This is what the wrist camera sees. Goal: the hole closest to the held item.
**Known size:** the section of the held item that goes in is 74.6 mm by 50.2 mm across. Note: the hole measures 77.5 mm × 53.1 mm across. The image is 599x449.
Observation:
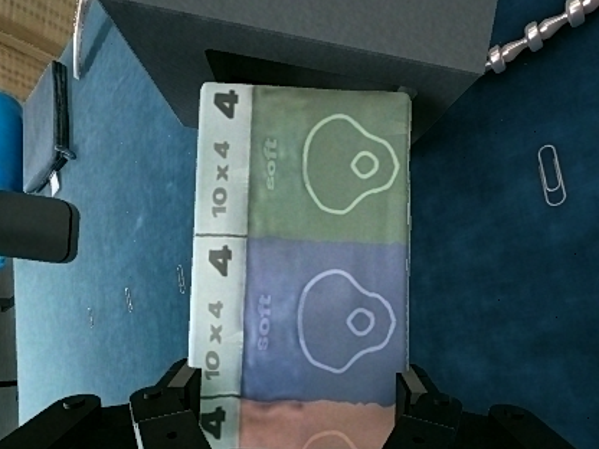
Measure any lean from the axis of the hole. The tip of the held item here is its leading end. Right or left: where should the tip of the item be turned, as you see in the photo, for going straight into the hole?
right

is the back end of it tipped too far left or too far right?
right

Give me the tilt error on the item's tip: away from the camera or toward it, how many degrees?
Away from the camera, 9°

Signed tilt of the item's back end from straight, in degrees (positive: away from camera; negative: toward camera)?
-9°

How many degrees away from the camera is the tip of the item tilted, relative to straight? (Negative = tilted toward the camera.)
9°

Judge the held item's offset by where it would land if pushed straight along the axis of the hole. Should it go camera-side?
No.

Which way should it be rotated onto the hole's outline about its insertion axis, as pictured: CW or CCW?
CW

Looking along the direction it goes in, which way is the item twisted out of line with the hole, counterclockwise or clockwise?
It's twisted 4° counterclockwise out of line.

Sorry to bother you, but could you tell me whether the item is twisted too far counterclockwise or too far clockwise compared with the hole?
Counterclockwise
